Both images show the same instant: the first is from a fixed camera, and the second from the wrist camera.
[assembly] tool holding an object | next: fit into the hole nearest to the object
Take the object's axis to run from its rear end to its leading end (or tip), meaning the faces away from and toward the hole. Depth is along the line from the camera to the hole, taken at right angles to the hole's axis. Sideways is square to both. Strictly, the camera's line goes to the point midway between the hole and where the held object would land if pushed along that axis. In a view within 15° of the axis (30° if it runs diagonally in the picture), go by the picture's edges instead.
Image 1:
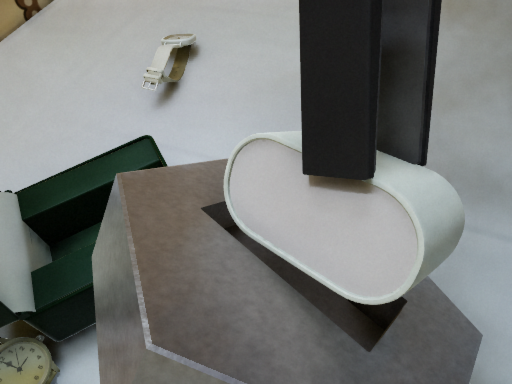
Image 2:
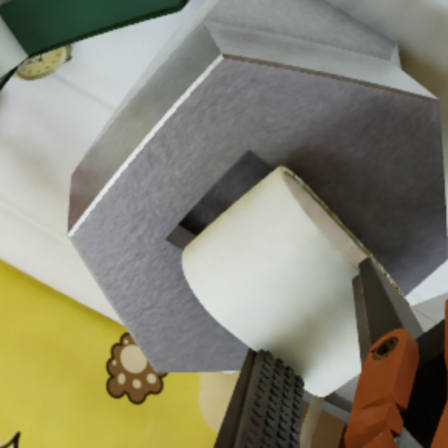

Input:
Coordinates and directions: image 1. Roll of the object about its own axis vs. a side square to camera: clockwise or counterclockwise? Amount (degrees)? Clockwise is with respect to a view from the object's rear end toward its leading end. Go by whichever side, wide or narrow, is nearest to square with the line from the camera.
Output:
24° clockwise
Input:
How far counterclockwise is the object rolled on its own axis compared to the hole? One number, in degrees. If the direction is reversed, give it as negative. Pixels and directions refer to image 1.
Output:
-5
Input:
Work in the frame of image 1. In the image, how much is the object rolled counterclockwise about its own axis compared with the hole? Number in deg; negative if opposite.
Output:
-5
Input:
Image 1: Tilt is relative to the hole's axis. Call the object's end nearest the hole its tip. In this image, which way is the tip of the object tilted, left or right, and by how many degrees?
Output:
Right, 11 degrees
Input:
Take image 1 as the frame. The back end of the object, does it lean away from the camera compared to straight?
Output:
Yes
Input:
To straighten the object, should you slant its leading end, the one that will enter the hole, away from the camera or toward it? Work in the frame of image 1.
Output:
away
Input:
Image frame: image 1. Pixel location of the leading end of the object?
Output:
(322, 250)
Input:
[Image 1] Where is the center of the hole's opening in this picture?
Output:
(305, 255)
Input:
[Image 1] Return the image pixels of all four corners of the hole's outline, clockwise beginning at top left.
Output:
(199, 207), (262, 190), (408, 301), (370, 353)
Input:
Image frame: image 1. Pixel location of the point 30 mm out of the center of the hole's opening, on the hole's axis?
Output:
(342, 190)
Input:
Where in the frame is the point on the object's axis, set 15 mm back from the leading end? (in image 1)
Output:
(334, 215)
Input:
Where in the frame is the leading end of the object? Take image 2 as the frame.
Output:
(298, 258)
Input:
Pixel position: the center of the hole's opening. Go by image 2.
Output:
(282, 247)
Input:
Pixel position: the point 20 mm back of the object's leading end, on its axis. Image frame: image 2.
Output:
(307, 288)
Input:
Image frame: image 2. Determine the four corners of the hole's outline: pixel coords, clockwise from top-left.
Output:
(249, 147), (384, 255), (308, 323), (164, 239)
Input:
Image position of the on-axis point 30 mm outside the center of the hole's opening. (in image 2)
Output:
(307, 300)
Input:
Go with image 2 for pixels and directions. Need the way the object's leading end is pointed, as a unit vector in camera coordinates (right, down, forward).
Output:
[-0.20, -0.58, 0.79]
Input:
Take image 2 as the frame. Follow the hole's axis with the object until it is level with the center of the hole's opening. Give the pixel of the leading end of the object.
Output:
(294, 249)
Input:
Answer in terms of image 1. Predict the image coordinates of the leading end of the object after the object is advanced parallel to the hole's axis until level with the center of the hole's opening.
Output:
(316, 261)
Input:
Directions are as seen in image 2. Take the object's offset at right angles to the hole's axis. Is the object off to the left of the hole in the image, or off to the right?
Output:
It's off to the right.
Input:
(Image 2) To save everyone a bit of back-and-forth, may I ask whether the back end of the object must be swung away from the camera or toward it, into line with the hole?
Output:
Away
